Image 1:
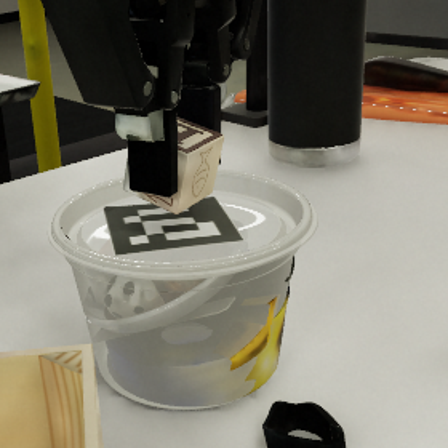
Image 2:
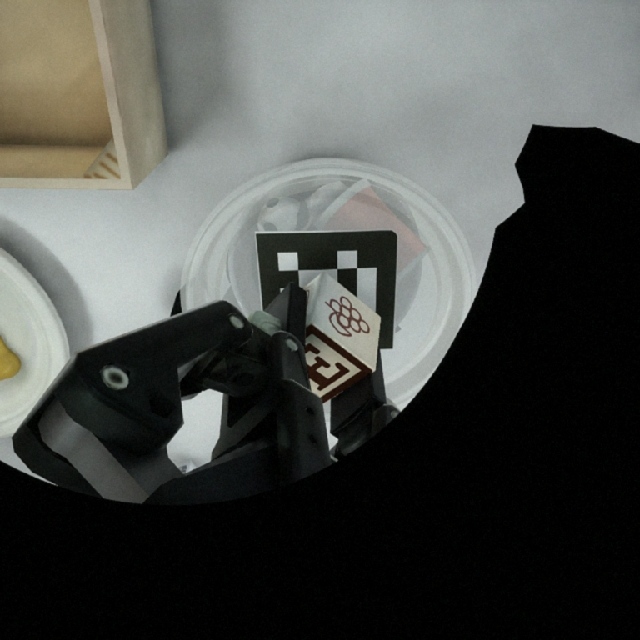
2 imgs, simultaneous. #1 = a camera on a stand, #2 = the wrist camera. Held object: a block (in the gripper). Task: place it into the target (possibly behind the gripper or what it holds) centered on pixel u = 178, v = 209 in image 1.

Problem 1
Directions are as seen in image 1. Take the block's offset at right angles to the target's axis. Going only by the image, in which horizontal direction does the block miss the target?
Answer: Leftward

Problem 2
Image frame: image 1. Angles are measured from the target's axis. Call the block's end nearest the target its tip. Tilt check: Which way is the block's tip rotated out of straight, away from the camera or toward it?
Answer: The tip is rotated 8° away from the camera.

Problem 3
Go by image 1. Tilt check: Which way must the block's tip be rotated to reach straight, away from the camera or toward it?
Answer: The tip must be rotated 8° toward the camera.

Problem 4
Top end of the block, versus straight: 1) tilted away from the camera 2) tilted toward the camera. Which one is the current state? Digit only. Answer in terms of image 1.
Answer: 2

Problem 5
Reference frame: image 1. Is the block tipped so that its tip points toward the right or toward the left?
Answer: Its tip points toward the left.

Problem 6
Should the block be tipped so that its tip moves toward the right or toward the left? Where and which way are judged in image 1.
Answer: Its tip should move toward the right.

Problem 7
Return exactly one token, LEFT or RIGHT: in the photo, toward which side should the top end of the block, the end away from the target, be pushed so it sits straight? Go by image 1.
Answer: LEFT

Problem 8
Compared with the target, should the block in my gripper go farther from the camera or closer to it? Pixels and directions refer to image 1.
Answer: It should go farther from the camera.
